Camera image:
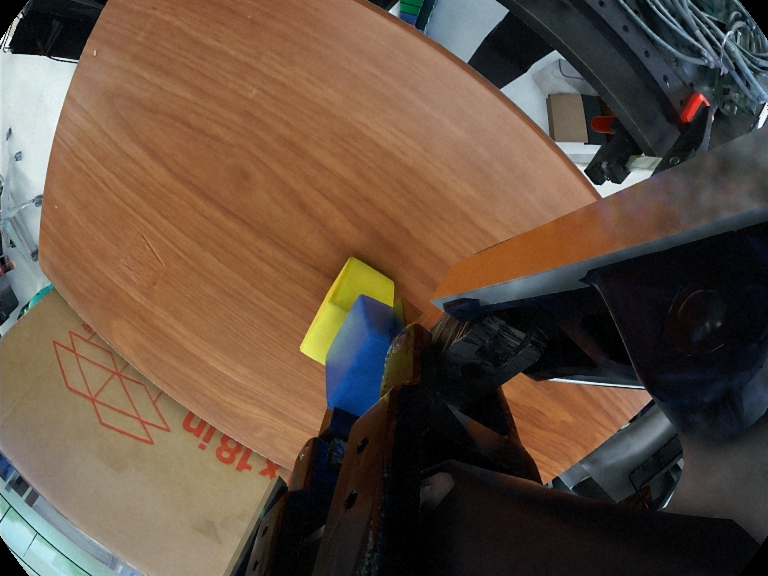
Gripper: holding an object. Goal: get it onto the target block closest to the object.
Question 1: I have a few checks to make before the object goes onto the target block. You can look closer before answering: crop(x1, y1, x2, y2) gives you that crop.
crop(220, 180, 520, 480)
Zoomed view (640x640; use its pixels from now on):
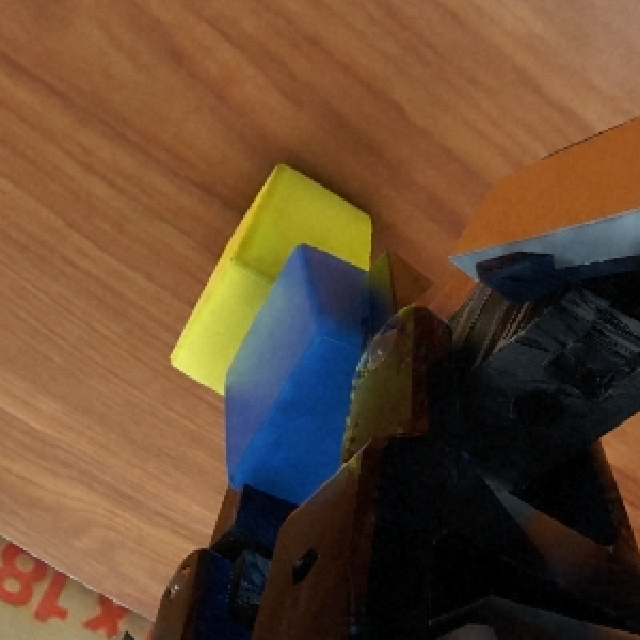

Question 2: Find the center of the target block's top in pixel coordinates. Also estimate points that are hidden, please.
[262, 354]

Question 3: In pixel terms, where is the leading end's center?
[333, 340]

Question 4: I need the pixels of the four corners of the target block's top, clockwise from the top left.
[230, 259], [367, 338], [290, 434], [165, 367]

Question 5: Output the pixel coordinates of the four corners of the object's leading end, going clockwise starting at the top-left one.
[297, 236], [445, 303], [363, 427], [221, 375]

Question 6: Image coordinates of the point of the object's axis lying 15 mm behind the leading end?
[346, 387]

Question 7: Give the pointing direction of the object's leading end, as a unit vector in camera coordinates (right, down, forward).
[-0.17, -0.36, 0.92]

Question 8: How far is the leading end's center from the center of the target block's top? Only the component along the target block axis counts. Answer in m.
0.0044 m

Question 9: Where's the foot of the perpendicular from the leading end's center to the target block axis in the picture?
[258, 366]

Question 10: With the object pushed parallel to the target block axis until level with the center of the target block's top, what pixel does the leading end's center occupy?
[334, 327]

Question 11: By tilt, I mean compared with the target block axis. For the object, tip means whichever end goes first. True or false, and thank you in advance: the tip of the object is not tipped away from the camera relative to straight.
False

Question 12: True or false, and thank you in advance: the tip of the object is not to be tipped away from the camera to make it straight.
True

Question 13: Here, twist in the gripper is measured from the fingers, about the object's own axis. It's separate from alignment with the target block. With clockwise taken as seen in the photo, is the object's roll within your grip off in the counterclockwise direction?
Yes

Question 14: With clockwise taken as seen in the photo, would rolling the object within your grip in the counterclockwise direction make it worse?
Yes

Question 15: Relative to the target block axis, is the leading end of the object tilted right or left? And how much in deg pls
left, 12°

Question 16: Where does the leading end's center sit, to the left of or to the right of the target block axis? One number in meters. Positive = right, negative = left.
0.0123

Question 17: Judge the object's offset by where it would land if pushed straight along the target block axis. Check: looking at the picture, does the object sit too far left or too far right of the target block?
Too far right

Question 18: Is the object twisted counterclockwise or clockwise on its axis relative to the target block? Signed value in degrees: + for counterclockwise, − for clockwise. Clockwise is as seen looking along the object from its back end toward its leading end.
3

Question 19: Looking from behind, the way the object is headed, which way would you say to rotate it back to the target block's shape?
Clockwise.

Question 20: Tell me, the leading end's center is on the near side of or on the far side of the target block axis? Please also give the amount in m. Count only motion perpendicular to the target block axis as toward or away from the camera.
near side, 0.0094 m
